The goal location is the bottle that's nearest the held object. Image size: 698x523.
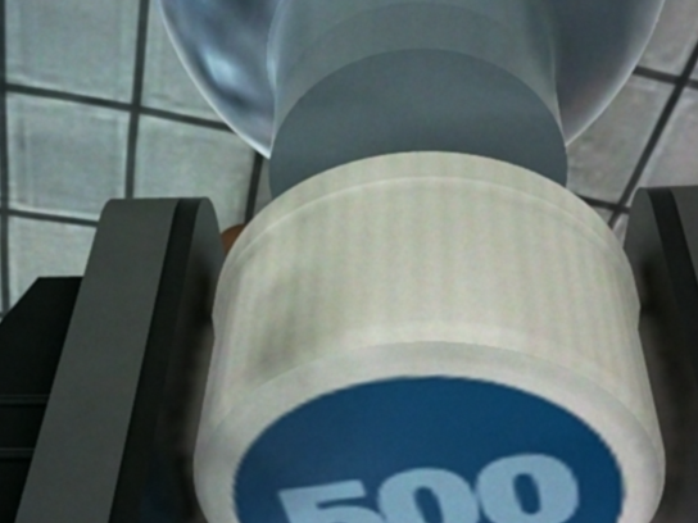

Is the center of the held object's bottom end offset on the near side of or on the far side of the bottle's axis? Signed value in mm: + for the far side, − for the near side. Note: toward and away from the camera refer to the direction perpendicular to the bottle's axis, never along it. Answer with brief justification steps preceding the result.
Leading end at (424, 321), bottle at (417, 183)
Gap along the axis ≈ 14.8 mm
Pushed straight on, it lands at (419, 201)
Its miss has a component of 18.8 px to the far side
Scale that way ≈ 9.55 px/mm
Offset = 18.8 / 9.55 = 2.0 mm
=> 2.0

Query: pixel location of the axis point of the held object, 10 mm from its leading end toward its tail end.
(425, 422)

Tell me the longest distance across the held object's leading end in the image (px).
419

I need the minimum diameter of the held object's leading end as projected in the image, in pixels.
301

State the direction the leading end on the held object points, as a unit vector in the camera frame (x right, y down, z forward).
[0.02, -0.71, 0.71]

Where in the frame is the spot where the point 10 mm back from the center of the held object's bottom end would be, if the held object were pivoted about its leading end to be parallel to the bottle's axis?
(427, 422)
